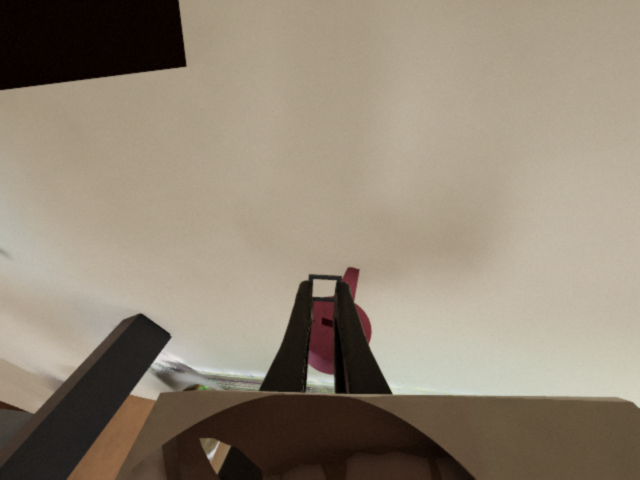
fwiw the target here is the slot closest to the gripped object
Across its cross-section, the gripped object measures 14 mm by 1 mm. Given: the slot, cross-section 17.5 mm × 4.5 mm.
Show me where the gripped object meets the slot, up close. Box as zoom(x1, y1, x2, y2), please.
zoom(240, 260, 390, 410)
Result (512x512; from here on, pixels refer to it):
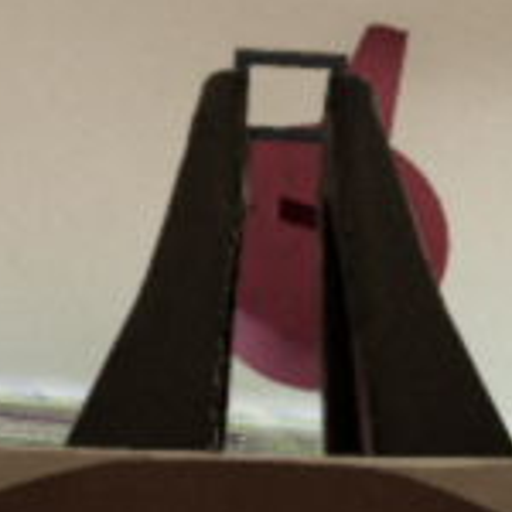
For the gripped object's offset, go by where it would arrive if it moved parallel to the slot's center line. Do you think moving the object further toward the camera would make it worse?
Yes
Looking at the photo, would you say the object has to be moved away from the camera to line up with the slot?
Yes
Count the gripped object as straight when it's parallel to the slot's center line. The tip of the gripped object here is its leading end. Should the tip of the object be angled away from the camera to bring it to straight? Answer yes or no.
no
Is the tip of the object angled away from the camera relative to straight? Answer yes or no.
yes
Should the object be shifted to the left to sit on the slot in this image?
No
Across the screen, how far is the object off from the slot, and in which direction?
8 mm to the left
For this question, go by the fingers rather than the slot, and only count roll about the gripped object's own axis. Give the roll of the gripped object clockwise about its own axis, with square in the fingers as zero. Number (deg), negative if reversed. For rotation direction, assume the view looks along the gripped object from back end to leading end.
1
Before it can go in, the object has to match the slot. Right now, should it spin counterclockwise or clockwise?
clockwise
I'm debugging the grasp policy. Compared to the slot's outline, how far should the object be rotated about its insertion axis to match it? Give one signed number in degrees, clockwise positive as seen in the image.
17°
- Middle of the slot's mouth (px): (324,221)
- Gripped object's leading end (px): (282,138)
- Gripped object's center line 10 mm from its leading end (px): (286,96)
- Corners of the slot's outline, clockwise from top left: (279,195), (378,226), (371,249), (271,217)
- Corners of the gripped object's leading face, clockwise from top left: (232,132), (333,137), (333,144), (231,139)
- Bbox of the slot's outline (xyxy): [271, 195, 378, 249]
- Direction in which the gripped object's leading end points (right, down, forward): [-0.05, 0.70, 0.71]
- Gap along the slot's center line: 35 mm
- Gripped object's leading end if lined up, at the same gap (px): (346,84)
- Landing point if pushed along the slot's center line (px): (269,274)
